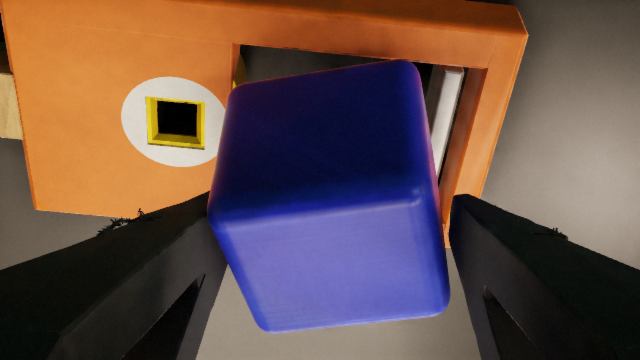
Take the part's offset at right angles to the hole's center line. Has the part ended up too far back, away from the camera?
No

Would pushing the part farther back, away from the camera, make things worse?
No

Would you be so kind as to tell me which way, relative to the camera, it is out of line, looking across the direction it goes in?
Toward the camera

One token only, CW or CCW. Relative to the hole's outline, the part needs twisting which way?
CW

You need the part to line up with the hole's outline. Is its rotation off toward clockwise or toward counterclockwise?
It's off toward counterclockwise.

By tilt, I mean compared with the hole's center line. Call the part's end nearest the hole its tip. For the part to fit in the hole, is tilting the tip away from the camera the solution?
Yes

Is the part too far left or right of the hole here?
left

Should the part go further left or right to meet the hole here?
right
